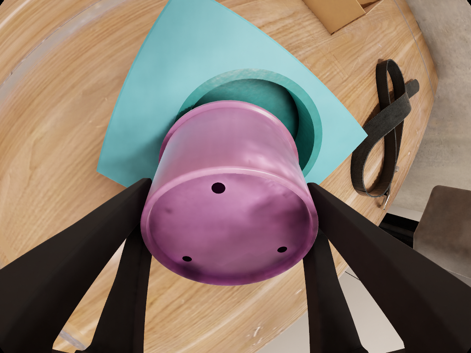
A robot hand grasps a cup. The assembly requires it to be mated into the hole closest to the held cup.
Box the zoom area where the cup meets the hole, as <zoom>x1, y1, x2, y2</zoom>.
<zoom>80, 0, 360, 280</zoom>
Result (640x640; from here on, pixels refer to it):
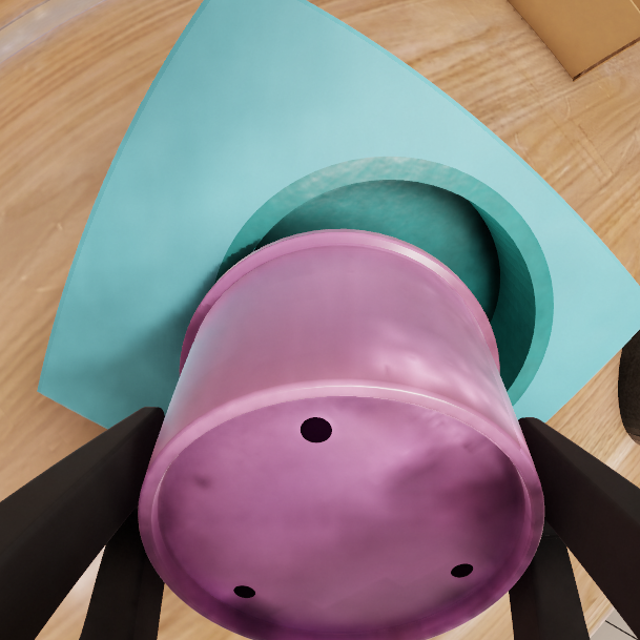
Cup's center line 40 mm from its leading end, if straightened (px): (346, 571)
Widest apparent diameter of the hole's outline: 306 px
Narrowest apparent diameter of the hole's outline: 271 px
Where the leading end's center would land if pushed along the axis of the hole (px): (338, 354)
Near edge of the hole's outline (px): (372, 180)
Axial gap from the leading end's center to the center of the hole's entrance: 12.5 mm
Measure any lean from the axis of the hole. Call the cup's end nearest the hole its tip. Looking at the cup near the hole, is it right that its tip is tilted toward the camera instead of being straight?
No
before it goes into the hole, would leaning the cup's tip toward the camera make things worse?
no
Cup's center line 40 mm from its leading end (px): (342, 558)
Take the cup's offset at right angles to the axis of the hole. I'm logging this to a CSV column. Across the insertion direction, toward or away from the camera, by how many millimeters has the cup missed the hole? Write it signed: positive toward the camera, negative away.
-2.8
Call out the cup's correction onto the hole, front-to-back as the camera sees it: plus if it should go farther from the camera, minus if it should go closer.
-2.8 mm
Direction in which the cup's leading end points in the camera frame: [-0.03, -0.53, 0.84]
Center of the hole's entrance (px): (387, 337)
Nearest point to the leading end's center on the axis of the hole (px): (394, 369)
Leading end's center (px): (339, 388)
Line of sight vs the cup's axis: 30.4 deg
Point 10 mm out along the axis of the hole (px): (393, 362)
